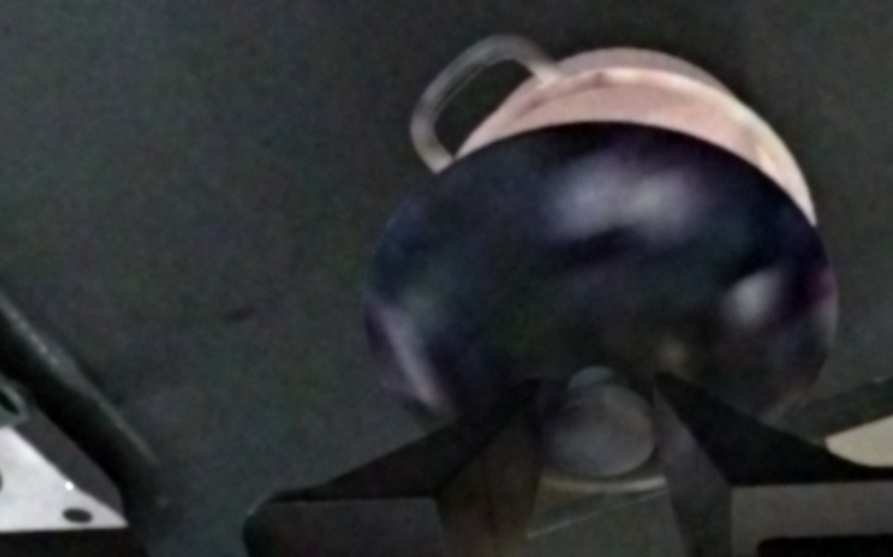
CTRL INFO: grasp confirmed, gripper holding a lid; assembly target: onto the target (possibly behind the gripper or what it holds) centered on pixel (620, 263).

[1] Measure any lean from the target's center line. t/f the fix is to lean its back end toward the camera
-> true

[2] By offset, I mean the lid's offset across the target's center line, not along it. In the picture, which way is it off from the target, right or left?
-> left

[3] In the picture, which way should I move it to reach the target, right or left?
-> right

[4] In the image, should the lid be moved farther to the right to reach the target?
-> Yes

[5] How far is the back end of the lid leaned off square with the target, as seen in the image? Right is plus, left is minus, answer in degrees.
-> 2°

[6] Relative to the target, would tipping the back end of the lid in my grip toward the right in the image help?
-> No
